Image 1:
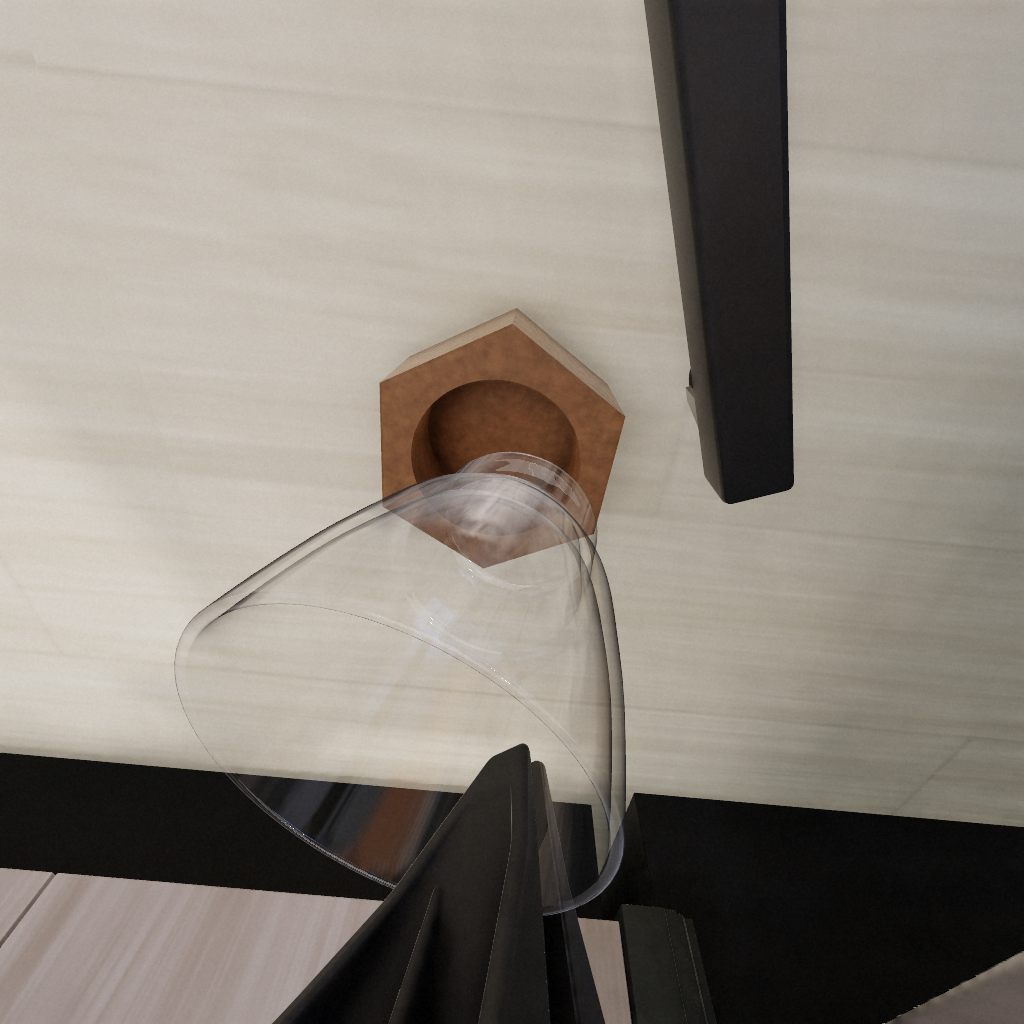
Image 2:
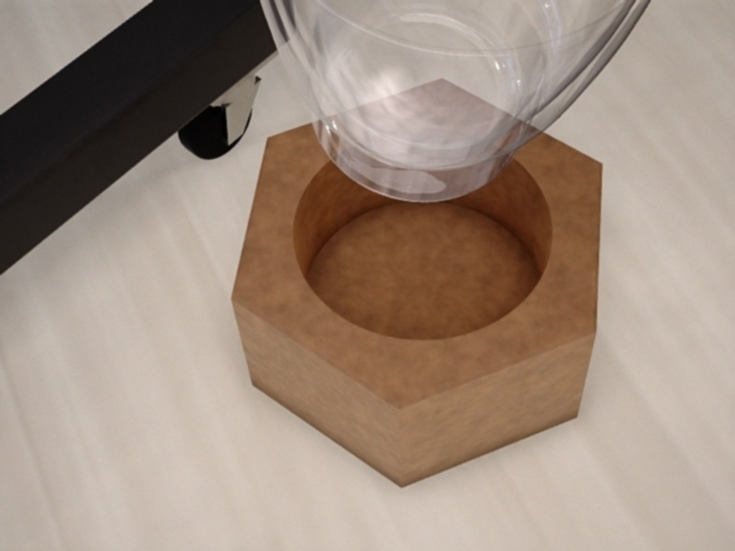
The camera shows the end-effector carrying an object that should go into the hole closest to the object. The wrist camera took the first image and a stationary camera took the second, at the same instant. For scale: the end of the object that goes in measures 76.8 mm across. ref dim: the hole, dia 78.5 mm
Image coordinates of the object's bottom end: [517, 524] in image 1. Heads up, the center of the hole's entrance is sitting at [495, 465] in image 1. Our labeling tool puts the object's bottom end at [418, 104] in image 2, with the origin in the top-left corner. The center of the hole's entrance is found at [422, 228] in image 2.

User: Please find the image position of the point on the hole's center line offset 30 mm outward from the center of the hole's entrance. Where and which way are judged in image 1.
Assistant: [490, 496]

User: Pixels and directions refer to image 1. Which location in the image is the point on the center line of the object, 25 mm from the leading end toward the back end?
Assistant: [498, 560]

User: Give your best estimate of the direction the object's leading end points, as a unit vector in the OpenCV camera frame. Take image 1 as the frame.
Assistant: [0.27, -0.47, 0.84]

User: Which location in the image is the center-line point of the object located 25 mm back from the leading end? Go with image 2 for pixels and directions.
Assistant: [427, 58]

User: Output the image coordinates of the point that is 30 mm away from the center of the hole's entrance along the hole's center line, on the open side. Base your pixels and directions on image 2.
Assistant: [421, 166]

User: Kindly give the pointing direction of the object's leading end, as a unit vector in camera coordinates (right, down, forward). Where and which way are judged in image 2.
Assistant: [-0.05, 0.36, 0.93]

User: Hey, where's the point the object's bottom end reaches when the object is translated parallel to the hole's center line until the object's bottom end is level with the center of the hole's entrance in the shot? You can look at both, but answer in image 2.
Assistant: [419, 193]

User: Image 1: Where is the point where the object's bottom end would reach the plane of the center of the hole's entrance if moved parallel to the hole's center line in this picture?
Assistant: [520, 477]

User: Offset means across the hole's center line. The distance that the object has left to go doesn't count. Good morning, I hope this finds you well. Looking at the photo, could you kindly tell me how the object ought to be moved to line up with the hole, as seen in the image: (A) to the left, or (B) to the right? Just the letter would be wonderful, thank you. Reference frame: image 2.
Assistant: B

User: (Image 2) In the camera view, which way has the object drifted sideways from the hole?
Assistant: To the left

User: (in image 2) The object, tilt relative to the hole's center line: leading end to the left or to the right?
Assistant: Left

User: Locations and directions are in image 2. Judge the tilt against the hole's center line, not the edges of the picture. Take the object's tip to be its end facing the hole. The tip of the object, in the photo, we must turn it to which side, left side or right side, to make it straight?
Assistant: right

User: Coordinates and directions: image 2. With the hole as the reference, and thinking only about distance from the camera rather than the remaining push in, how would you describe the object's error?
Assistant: Further from the camera than the target

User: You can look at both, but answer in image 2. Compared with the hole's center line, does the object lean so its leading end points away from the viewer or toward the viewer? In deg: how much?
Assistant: 12° away

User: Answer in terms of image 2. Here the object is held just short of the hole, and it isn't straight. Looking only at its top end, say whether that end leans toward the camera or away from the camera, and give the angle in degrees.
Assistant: Toward the camera, 12°

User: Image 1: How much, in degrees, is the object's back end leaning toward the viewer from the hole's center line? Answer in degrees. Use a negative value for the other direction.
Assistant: 0
